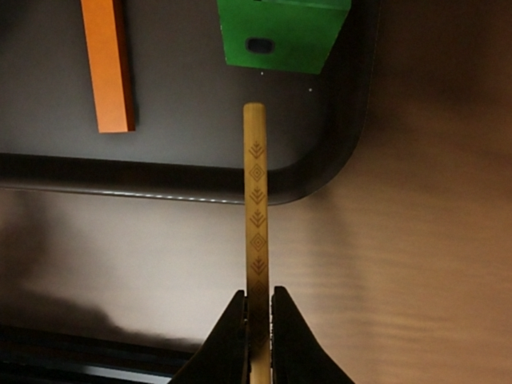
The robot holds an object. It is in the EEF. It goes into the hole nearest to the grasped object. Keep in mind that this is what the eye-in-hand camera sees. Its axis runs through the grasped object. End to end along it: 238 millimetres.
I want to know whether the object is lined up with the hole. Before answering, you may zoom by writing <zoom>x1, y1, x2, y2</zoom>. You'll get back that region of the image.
<zoom>180, 10, 360, 190</zoom>
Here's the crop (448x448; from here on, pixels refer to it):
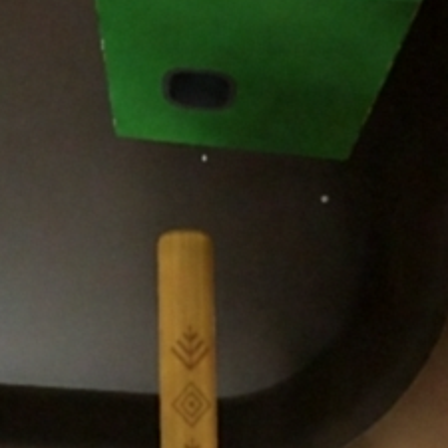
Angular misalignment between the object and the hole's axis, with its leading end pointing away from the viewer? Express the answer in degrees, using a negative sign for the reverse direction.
0
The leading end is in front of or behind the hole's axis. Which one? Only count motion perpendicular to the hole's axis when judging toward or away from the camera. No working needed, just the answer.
Behind
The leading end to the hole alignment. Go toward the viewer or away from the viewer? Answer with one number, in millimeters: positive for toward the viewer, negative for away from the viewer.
2.9
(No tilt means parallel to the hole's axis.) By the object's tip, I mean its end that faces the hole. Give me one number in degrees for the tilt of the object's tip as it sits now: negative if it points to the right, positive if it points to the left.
+7°
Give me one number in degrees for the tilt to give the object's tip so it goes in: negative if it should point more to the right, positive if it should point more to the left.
-7°
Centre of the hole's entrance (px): [199, 90]
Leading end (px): [185, 236]
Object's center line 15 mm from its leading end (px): [187, 351]
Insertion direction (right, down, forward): [0.10, -0.99, 0.09]
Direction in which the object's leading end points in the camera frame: [-0.02, -1.00, 0.09]
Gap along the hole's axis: 18.2 mm
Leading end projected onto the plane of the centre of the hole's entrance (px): [199, 102]
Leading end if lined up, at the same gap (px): [184, 228]
